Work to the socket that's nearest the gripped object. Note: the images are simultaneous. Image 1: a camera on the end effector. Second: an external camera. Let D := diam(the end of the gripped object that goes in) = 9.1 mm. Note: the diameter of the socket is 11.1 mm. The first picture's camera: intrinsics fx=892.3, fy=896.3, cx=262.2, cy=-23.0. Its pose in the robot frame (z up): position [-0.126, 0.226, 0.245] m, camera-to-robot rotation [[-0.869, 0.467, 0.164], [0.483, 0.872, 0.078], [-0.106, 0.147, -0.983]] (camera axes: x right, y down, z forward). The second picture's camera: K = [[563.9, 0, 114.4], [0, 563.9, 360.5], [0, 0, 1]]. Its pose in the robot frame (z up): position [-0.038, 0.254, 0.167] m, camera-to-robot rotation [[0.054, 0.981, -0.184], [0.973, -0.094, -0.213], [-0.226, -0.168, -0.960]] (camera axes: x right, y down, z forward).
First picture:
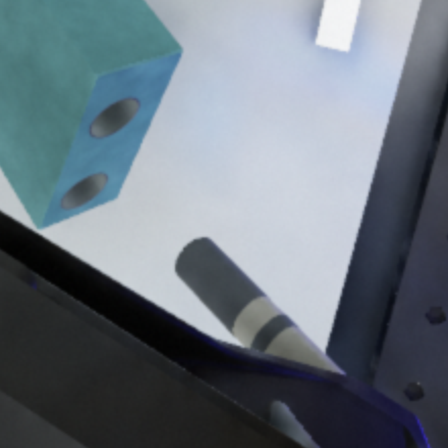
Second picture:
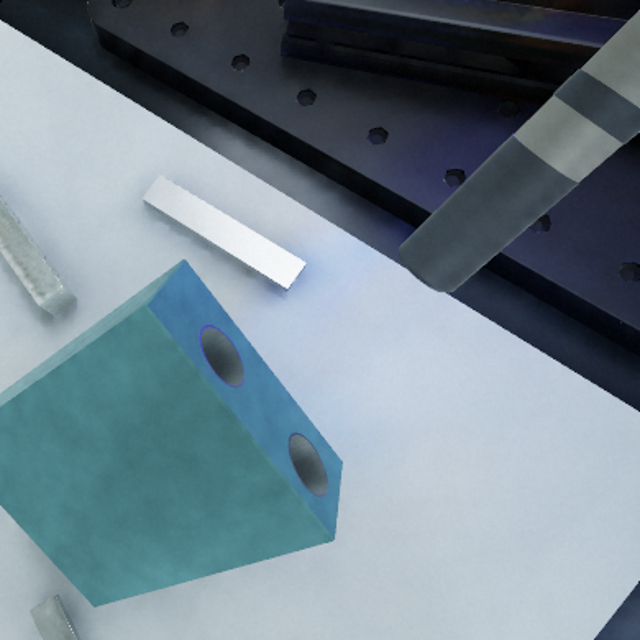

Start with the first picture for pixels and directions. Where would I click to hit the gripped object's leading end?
(192, 255)

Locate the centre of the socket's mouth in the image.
(114, 117)

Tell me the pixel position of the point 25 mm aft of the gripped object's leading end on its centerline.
(277, 343)

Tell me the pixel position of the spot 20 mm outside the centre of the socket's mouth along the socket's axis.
(167, 192)

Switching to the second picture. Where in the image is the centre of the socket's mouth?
(222, 355)

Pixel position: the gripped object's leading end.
(422, 271)

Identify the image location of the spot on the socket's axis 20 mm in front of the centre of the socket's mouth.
(327, 296)

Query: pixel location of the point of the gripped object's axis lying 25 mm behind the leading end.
(605, 103)

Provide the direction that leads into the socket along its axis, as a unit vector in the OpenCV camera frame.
[-0.67, 0.44, 0.59]

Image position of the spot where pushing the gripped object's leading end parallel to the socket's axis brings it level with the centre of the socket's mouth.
(232, 373)

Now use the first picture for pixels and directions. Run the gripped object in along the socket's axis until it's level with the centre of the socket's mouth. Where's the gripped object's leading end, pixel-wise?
(105, 129)

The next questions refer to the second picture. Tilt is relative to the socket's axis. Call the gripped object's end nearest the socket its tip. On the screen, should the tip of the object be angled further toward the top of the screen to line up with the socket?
Yes

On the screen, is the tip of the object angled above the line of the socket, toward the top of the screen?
No

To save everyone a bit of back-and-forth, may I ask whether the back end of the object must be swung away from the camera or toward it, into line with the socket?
Away

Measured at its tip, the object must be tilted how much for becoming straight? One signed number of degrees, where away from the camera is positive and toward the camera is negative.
-8°

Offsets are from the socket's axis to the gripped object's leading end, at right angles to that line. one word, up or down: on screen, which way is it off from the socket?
down

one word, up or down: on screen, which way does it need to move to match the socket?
up

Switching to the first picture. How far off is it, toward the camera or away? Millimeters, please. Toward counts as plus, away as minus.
-1.8 mm

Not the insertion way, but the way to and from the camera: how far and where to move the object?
1.8 mm closer to the camera
